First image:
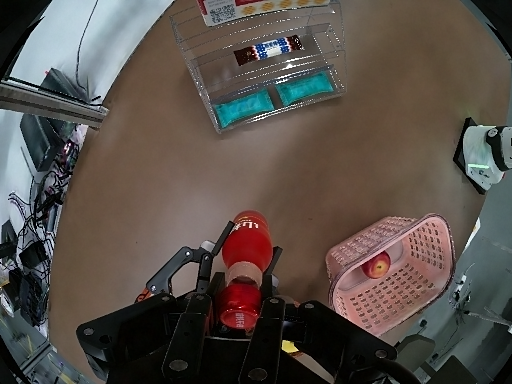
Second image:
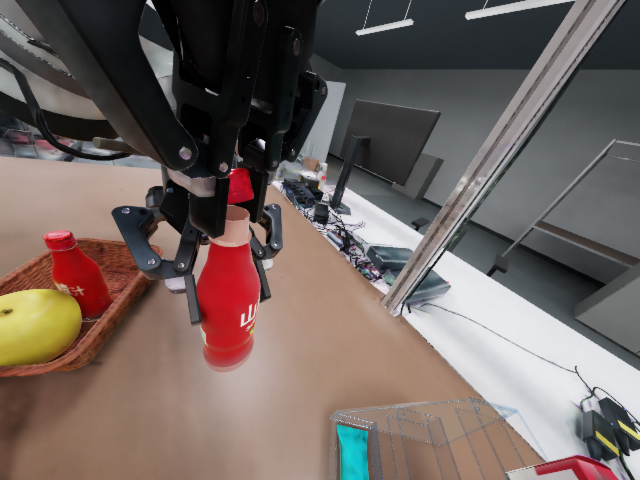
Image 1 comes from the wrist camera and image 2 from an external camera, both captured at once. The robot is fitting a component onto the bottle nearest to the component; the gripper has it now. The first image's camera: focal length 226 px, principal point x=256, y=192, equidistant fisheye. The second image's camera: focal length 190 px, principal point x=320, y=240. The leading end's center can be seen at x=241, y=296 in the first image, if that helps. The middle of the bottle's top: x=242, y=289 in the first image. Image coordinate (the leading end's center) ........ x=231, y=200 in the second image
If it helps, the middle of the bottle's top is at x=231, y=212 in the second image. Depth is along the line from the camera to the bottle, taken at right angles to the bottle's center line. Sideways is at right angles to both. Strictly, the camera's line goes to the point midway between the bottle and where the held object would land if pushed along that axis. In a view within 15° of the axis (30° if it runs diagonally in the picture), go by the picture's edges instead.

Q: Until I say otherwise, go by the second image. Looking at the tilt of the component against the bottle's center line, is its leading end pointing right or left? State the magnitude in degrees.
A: right, 14°

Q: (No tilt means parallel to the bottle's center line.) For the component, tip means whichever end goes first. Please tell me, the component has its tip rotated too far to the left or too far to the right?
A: Too far to the right.

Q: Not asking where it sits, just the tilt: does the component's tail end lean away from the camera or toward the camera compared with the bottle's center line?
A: away
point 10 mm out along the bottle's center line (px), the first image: x=241, y=297
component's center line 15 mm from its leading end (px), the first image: x=240, y=314
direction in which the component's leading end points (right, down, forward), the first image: [0.02, -0.45, 0.89]
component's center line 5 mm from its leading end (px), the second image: x=230, y=192
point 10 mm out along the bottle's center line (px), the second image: x=231, y=198
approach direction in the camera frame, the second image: [-0.26, 0.82, 0.51]
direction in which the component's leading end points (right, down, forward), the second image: [0.07, 0.92, 0.39]
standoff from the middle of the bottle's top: 9.1 mm
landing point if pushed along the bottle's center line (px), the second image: x=231, y=212
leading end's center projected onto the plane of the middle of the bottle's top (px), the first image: x=242, y=289

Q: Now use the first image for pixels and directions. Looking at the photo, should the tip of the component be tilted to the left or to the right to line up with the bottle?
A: To the right.

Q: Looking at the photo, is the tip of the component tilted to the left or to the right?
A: To the left.
